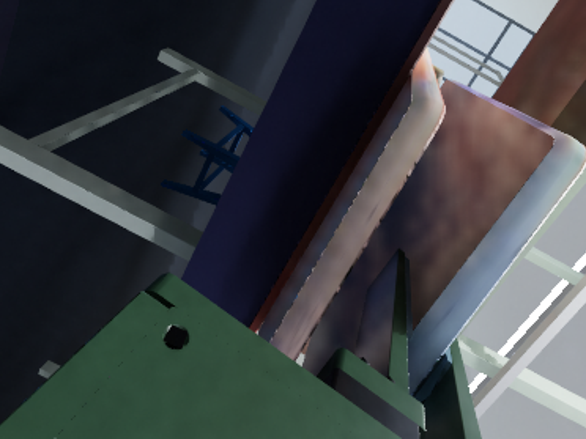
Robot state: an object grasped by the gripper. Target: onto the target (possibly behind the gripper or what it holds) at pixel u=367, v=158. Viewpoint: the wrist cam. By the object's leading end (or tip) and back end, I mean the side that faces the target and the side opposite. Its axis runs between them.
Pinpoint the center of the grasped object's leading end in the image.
(398, 191)

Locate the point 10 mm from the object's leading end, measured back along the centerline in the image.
(409, 199)

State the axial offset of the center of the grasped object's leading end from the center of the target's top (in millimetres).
29.8

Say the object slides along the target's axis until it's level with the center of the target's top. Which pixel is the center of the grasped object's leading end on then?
(362, 171)

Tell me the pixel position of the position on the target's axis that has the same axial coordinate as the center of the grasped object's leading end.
(402, 177)

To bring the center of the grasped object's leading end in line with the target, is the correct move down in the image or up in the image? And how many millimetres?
9.5 mm up

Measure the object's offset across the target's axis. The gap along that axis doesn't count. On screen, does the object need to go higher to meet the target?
Yes

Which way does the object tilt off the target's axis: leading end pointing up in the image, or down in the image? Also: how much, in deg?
7° up

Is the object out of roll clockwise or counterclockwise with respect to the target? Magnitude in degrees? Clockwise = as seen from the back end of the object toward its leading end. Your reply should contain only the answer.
8° clockwise

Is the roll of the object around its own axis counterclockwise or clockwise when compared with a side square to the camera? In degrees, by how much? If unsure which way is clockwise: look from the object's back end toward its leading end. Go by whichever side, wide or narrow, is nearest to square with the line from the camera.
16° counterclockwise
